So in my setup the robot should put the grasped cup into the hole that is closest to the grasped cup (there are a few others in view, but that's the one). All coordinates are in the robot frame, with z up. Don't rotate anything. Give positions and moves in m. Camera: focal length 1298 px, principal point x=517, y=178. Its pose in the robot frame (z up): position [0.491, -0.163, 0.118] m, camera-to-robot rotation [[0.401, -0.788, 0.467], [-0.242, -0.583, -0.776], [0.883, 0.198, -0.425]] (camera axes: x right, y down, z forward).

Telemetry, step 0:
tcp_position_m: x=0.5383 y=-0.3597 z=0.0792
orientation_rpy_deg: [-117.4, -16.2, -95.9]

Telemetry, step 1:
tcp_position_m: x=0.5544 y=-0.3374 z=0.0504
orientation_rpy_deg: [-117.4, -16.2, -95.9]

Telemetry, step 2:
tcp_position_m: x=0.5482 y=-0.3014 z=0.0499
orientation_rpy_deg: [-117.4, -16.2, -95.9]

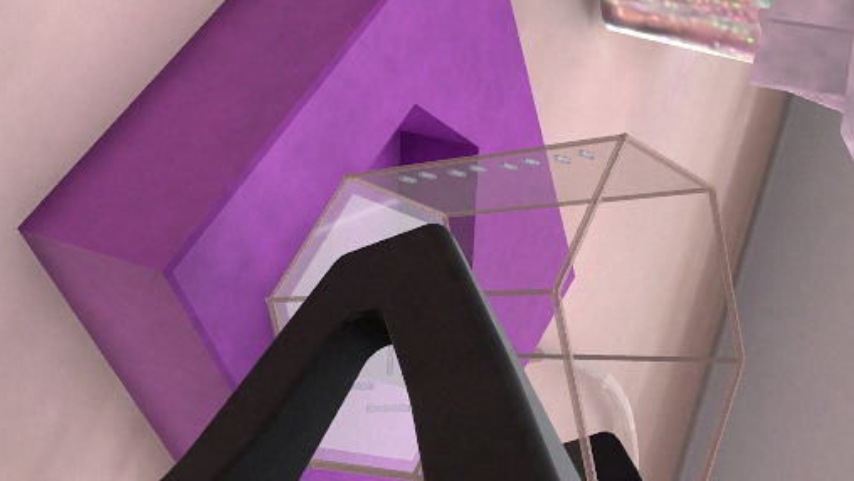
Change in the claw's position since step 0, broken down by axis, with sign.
x=0.0099 y=0.0583 z=-0.0293

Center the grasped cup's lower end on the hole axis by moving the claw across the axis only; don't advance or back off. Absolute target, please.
x=0.5656 y=-0.3105 z=0.0499

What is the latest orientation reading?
[-117.4, -16.2, -95.9]
